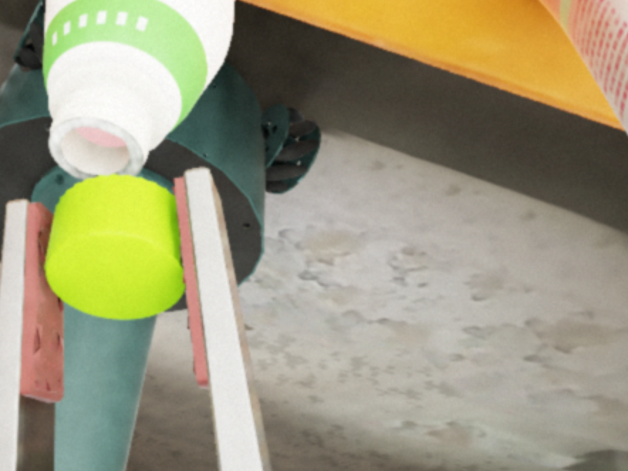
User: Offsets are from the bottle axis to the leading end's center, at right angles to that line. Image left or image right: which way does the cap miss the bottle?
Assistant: Image right

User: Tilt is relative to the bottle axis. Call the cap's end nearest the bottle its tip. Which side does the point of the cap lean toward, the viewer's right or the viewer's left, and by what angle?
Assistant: The viewer's left, 6°

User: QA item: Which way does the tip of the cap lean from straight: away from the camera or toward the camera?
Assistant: The tip leans 8° away from the camera.

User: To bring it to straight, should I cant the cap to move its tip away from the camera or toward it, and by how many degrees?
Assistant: Tip toward the camera, 8°

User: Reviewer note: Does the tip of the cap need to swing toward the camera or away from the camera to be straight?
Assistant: The tip needs to swing 8° toward the camera.

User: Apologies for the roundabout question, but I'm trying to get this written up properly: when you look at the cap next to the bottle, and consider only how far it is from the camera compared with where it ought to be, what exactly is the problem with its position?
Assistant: It's too far from the camera

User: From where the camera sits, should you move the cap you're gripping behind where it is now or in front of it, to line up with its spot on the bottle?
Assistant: In front
